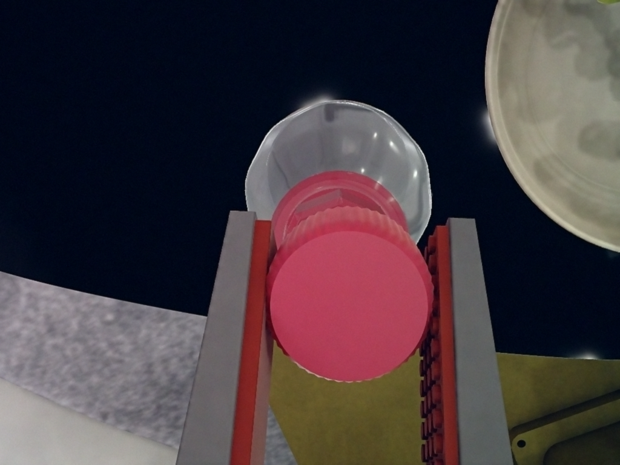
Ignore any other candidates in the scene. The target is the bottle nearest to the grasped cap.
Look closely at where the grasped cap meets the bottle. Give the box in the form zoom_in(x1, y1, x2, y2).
zoom_in(190, 160, 430, 400)
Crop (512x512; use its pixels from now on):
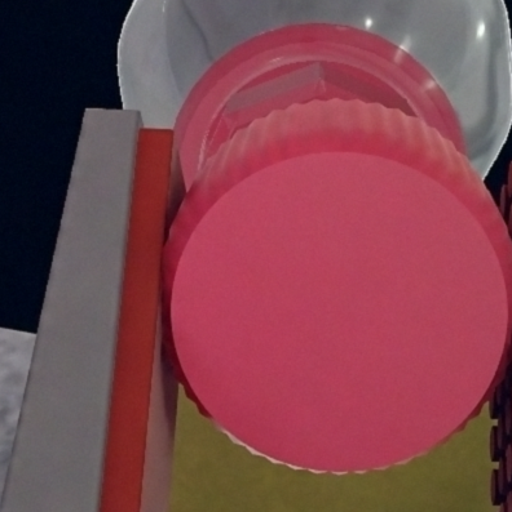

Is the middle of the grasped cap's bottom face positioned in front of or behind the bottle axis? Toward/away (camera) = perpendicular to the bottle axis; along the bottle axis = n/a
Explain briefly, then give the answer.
Leading end at (337, 260), bottle at (316, 211)
Gap along the axis ≈ 3.5 mm
Pushed straight on, it lands at (336, 249)
Its miss has a component of 39.3 px away from the viewer
Scale that way ≈ 10.21 px/mm
Offset = 39.3 / 10.21 = 3.8 mm
Answer: Behind

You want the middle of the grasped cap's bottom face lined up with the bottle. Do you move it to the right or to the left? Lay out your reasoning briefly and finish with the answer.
Leading end at (337, 260), bottle at (316, 211)
Gap along the axis ≈ 3.5 mm
Pushed straight on, it lands at (336, 249)
Its miss has a component of 18.5 px to the right
Scale that way ≈ 10.59 px/mm
Offset = 18.5 / 10.59 = 1.7 mm
Answer: Left
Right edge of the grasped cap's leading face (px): (503, 255)
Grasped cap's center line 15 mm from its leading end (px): (338, 312)
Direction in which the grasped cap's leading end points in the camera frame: [0.06, -0.20, 0.98]
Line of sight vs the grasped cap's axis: 16°
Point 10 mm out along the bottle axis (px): (316, 239)
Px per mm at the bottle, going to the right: 10.6
